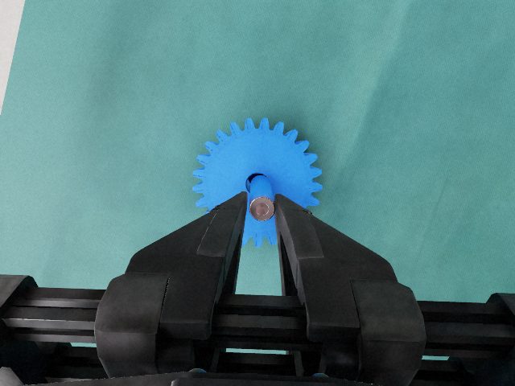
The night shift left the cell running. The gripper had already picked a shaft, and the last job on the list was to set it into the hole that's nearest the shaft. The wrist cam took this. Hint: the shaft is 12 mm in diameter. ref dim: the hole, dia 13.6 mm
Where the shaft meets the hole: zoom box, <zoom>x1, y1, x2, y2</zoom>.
<zoom>210, 120, 310, 220</zoom>
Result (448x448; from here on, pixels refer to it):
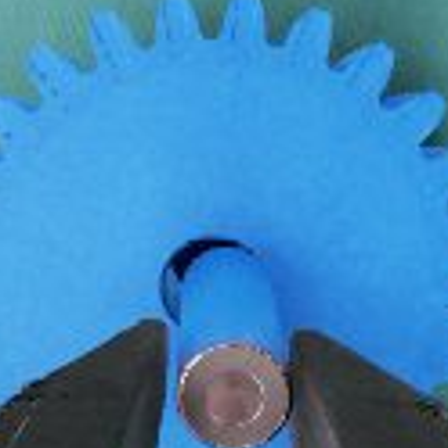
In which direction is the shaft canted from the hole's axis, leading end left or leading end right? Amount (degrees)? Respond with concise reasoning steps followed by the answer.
Leading end at (226, 289)
50 mm back along its center line: (234, 397)
If it were straight, that would be at (236, 349)
The difference has a component of 1.7 px left
At about 9.92 px/mm, that's 1.7 / 9.92 = 0.2 mm
Its rear end leans asin(0.2 / 50) = 0° that way
Answer: 0 degrees
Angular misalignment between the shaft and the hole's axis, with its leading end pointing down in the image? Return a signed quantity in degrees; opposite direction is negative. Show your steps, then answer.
Leading end at (226, 289)
50 mm back along its center line: (234, 397)
If it were straight, that would be at (236, 349)
The difference has a component of 48.8 px down in the image
At about 9.69 px/mm, that's 48.8 / 9.69 = 5.0 mm
Its rear end leans asin(5.0 / 50) = 6° that way, so its leading end points up in the image
Answer: -6
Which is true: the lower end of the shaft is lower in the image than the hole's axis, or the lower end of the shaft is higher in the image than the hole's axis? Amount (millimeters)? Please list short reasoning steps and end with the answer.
Leading end at (226, 289), hole at (213, 287)
Gap along the axis ≈ 3.6 mm
Pushed straight in, it lands at (225, 286)
Its miss has a component of 1.0 px up in the image
Scale that way ≈ 7.15 px/mm
Offset = 1.0 / 7.15 = 0.1 mm
Answer: 0.1 mm higher
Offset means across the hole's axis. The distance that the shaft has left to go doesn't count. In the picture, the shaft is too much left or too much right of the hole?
Too much right
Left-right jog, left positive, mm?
1.7 mm
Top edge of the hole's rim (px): (213, 238)
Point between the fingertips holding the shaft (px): (229, 349)
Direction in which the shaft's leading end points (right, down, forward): [-0.01, -0.24, 0.97]
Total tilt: 6 degrees
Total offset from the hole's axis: 1.7 mm
